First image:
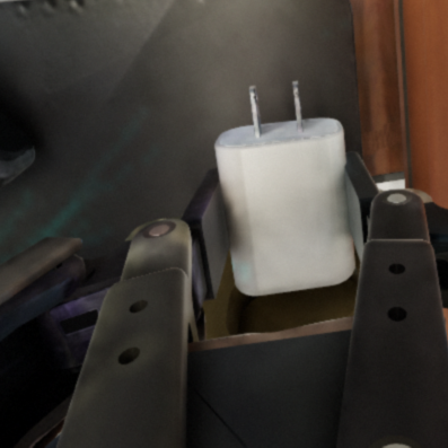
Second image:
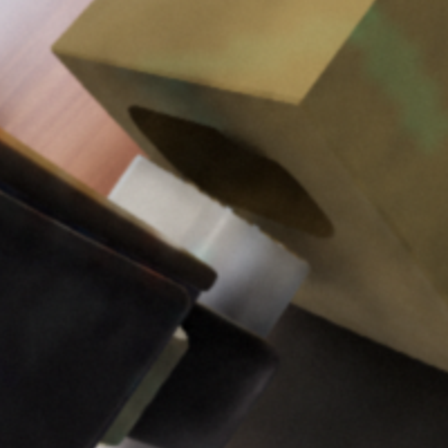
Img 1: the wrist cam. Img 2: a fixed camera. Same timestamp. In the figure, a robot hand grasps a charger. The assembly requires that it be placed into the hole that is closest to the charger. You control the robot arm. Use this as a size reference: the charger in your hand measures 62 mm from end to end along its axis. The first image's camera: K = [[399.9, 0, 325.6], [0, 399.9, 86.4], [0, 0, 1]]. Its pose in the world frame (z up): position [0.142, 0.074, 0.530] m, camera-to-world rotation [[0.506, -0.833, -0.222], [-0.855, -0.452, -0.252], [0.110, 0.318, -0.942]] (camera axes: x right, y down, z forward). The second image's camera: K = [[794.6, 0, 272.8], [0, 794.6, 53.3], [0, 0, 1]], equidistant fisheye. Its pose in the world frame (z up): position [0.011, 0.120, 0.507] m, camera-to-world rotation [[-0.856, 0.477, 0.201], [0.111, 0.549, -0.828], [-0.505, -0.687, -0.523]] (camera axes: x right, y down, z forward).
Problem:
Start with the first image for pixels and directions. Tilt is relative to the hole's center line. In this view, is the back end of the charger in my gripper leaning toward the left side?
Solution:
No

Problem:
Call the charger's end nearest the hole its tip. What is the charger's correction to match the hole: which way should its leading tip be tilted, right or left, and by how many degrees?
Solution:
Right, 8.2 degrees

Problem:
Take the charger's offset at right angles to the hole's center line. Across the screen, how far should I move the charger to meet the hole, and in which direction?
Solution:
2.9 mm to the left

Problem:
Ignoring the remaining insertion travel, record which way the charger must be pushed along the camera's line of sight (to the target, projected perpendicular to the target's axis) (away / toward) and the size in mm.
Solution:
Toward, 5.2 mm

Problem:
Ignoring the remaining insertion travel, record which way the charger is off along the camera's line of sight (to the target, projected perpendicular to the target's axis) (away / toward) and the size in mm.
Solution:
Away, 5.2 mm

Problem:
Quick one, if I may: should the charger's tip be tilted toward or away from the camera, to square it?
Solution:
Away

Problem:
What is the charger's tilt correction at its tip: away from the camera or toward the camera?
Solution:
The tip needs 7.5° away from the camera.
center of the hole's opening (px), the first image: [293, 292]
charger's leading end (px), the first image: [295, 267]
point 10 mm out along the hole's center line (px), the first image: [286, 268]
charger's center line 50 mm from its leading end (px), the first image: [278, 121]
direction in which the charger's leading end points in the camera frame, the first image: [0.09, 0.98, 0.18]
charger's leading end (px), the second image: [221, 207]
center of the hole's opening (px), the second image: [224, 171]
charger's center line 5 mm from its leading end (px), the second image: [205, 231]
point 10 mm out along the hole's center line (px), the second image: [189, 218]
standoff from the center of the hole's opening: 4.3 mm
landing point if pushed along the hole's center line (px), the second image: [235, 188]
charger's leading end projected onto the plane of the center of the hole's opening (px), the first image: [298, 277]
